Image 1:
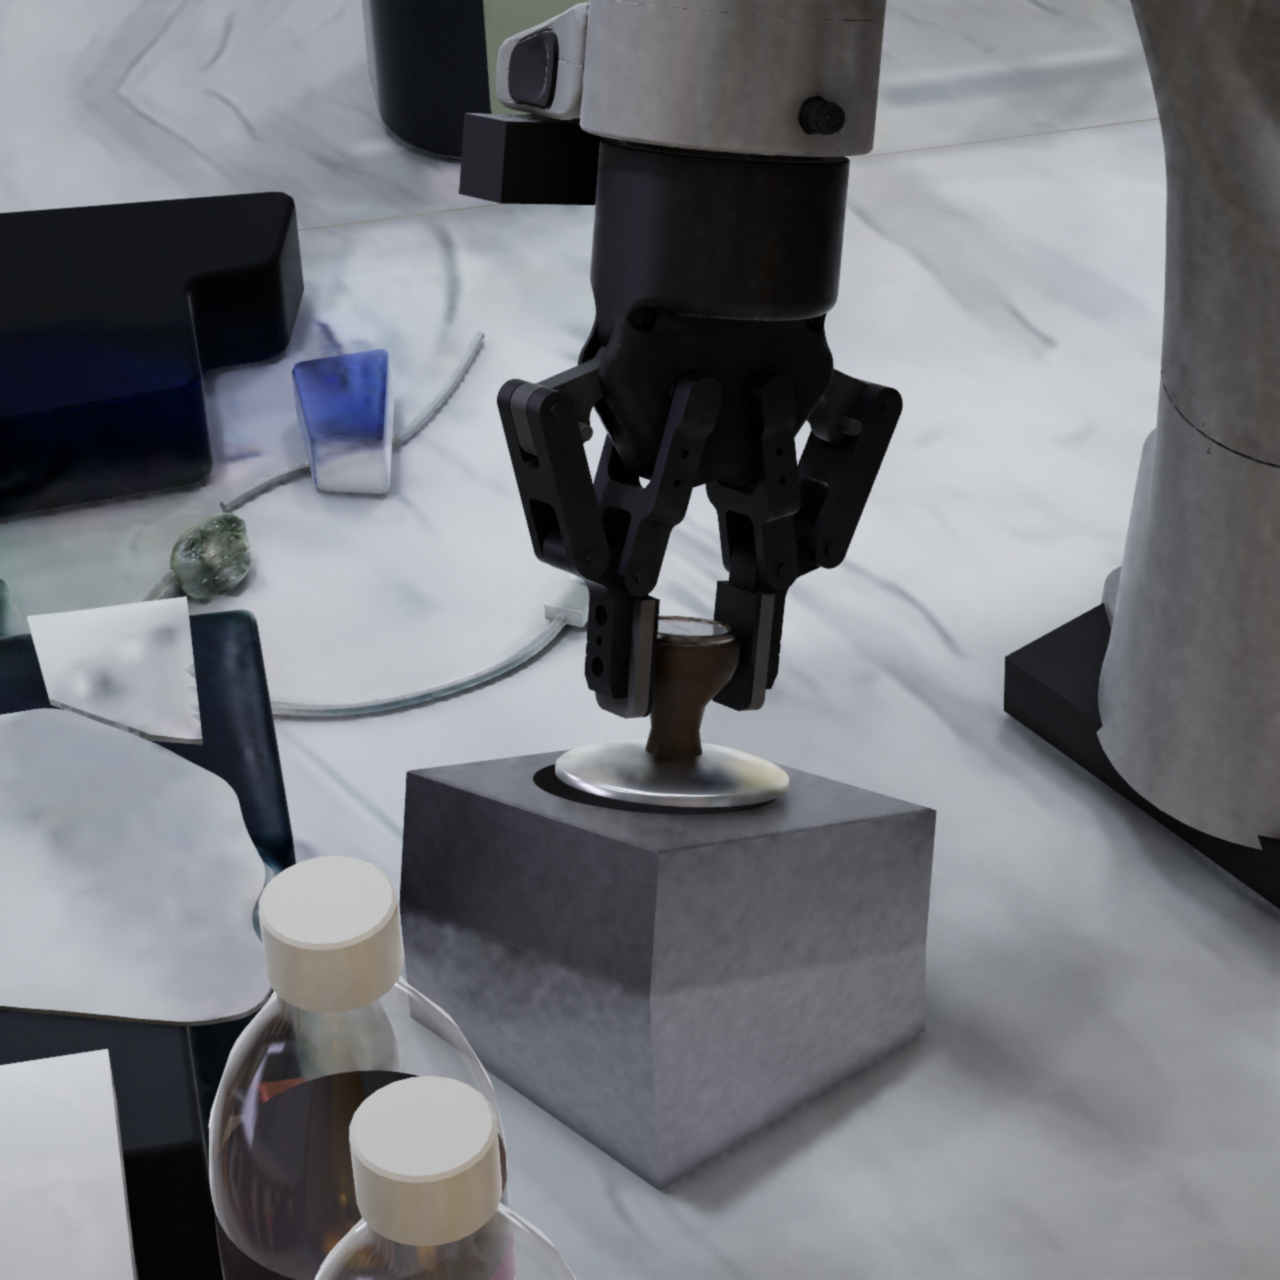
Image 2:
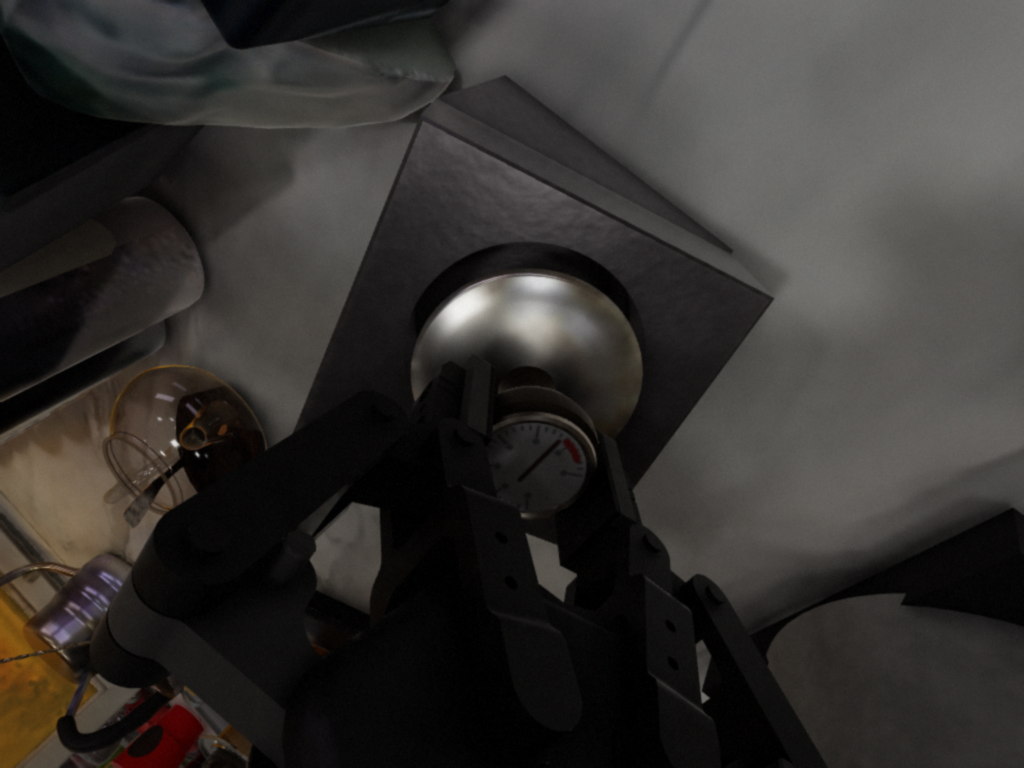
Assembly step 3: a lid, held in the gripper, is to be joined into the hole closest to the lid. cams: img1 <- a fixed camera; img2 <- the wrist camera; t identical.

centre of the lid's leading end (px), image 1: [671, 778]
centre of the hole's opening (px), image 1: [655, 785]
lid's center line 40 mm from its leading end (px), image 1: [680, 652]
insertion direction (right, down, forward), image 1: [-0.06, 0.98, 0.19]
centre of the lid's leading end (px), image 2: [526, 377]
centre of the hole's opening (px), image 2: [524, 359]
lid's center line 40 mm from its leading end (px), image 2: [530, 451]
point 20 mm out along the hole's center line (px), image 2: [526, 391]
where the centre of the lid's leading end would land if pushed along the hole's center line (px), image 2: [526, 373]
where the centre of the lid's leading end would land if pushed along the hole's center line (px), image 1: [671, 787]

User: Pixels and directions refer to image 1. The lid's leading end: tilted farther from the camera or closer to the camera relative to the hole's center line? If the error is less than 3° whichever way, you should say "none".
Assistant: none

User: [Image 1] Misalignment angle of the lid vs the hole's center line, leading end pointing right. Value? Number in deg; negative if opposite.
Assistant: 0

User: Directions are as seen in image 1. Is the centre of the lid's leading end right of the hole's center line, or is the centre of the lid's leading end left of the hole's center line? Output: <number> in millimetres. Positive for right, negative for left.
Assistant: 5

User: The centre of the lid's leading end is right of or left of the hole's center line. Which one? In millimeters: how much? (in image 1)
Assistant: right, 5 mm

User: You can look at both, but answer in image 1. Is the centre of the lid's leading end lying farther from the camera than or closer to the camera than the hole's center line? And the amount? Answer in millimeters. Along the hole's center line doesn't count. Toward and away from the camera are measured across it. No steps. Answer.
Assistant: closer, 1 mm

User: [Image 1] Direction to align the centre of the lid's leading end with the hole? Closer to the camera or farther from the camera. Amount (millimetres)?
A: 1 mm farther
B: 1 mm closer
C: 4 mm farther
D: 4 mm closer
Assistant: A

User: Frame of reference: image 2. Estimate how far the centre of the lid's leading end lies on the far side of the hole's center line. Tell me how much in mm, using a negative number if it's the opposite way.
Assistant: 5

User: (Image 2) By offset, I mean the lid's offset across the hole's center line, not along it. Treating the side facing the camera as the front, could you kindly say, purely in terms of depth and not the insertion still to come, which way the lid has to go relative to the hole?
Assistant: Toward the front
